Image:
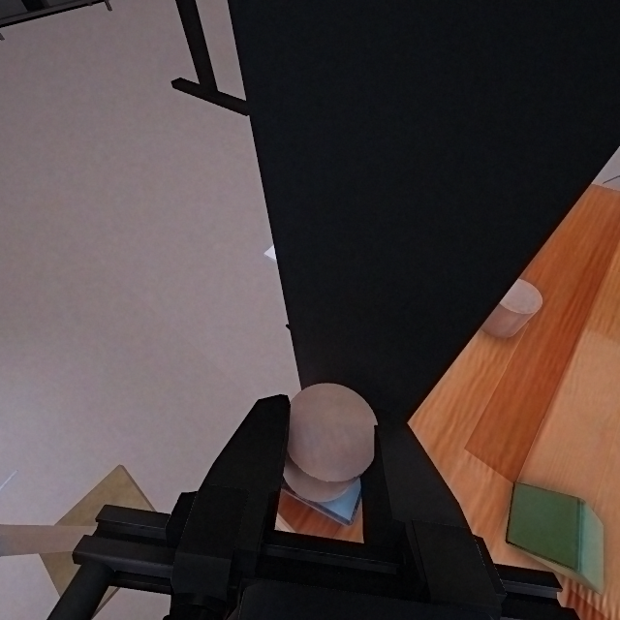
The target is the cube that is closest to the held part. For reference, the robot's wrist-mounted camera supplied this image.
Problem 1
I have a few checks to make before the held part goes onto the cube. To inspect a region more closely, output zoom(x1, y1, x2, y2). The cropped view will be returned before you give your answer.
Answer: zoom(200, 360, 420, 580)
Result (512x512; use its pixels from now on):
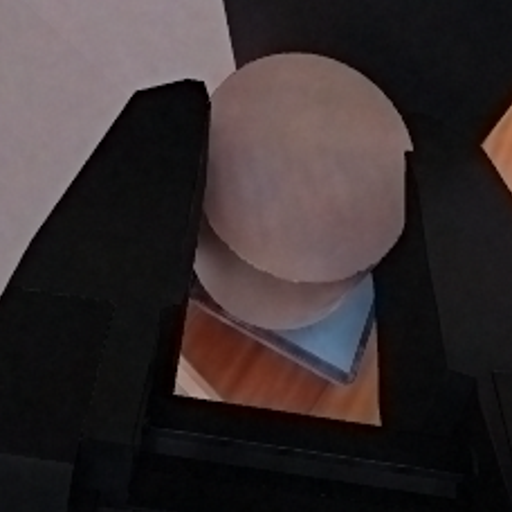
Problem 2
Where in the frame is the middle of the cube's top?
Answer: (301, 244)
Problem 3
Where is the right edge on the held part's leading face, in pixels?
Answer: (367, 226)
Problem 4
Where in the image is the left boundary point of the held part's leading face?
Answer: (185, 220)
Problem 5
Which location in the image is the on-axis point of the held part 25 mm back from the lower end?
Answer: (299, 168)
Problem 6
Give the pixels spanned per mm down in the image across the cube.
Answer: 6.5
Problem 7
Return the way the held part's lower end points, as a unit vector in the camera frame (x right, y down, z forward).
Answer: [-0.10, 0.65, 0.76]
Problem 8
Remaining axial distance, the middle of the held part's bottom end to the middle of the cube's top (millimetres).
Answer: Can't tell exactly from nearly end-on: about 7 to 22 mm. A side view would help.
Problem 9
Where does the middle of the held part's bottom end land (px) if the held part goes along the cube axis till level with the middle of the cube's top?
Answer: (278, 234)
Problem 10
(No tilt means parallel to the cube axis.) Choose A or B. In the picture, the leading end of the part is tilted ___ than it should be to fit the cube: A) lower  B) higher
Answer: A
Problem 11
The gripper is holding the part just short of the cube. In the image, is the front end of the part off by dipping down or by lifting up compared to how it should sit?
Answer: down
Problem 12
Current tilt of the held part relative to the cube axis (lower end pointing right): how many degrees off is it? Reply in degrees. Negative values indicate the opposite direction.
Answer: -8
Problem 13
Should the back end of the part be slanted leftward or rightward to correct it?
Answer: It should be slanted leftward.
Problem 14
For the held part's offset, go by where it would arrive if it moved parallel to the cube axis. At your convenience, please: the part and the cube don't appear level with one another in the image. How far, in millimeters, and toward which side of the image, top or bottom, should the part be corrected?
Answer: Toward the bottom, 2 mm
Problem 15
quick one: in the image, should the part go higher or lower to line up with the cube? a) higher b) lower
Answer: b
